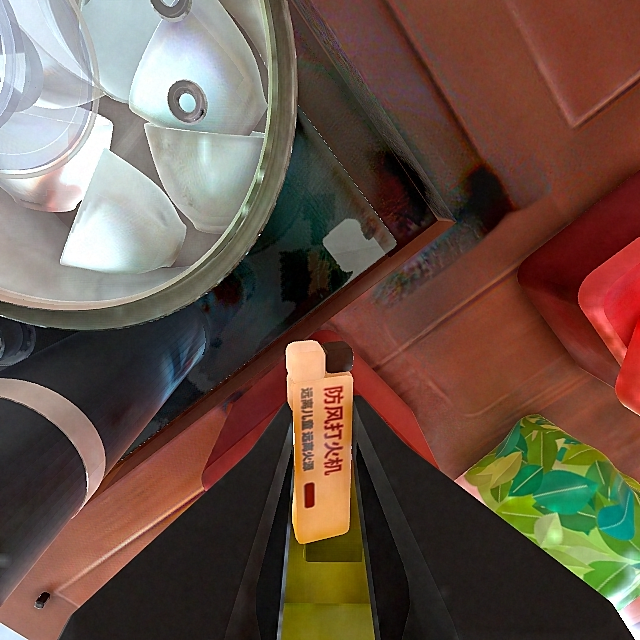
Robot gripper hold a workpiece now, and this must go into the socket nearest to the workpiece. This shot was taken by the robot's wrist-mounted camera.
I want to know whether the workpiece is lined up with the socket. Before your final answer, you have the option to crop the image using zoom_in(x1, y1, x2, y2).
zoom_in(200, 300, 480, 580)
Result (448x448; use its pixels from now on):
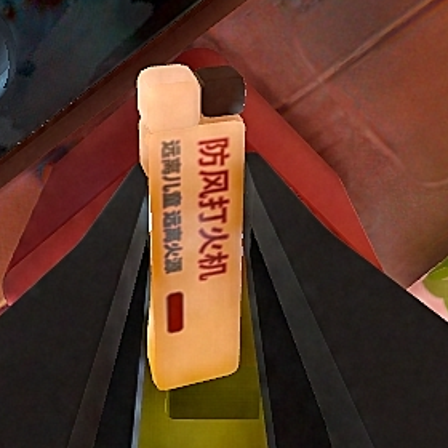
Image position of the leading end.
(193, 366)
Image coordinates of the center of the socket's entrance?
(216, 391)
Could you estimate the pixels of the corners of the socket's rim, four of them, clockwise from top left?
(167, 365), (264, 366), (272, 419), (164, 419)
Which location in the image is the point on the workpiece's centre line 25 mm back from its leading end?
(192, 277)
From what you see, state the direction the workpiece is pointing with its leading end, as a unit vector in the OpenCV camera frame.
[0.01, 0.95, 0.30]
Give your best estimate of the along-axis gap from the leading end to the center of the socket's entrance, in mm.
1
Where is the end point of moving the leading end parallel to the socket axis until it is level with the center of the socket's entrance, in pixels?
(193, 370)
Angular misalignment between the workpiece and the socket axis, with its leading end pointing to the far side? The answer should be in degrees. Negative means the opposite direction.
0
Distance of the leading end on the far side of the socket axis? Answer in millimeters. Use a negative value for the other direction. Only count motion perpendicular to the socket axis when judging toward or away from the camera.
5
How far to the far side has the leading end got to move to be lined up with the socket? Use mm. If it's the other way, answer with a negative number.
-5
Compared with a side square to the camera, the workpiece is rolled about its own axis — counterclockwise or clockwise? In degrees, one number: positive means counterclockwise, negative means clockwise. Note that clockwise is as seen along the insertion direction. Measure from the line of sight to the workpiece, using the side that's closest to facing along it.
15
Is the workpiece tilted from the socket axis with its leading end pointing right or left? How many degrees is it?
1° right
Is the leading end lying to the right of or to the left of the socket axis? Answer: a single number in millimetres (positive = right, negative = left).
-5
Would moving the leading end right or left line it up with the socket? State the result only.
right
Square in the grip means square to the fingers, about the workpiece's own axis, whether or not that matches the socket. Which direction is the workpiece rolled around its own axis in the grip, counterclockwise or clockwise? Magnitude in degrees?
14° counterclockwise
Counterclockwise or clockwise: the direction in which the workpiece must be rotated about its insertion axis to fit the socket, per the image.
clockwise
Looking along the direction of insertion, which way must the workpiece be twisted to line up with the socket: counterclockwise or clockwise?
clockwise
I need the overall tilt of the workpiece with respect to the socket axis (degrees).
1
